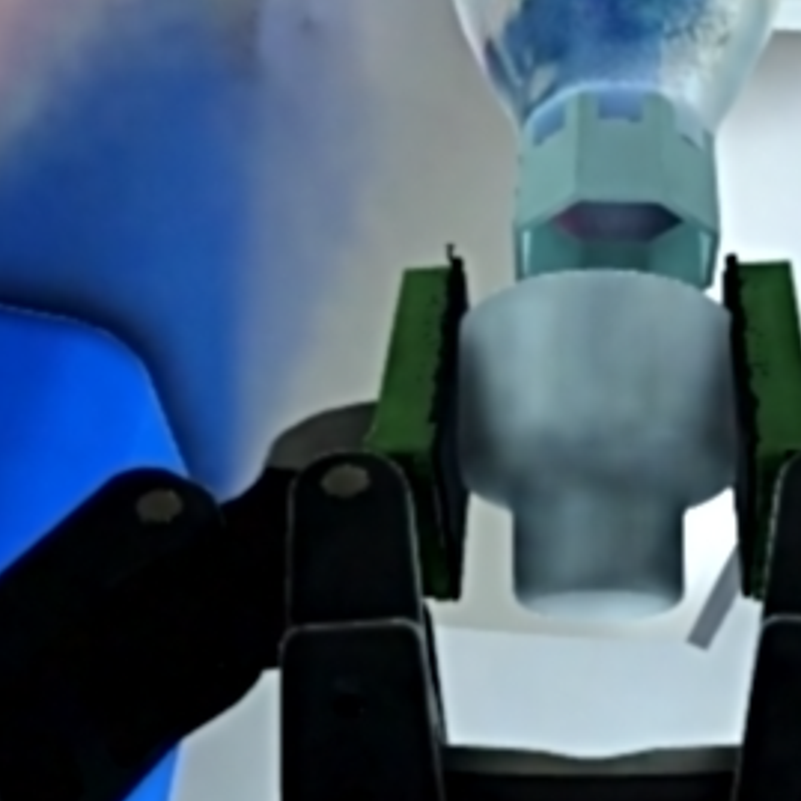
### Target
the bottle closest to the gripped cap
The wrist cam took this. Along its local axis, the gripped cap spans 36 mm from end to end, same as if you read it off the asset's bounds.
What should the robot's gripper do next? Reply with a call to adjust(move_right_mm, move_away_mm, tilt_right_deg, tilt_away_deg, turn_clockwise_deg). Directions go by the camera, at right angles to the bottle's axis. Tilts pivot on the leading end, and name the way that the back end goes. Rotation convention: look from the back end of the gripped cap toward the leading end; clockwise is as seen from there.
adjust(2.1, 2.0, -1, -8, 0)
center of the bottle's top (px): x=615, y=260
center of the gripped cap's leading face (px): x=598, y=331
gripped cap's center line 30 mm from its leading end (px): x=598, y=559
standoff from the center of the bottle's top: 1.33 cm
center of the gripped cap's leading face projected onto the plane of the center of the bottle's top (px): x=599, y=250
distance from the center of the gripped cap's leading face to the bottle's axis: 0.30 cm
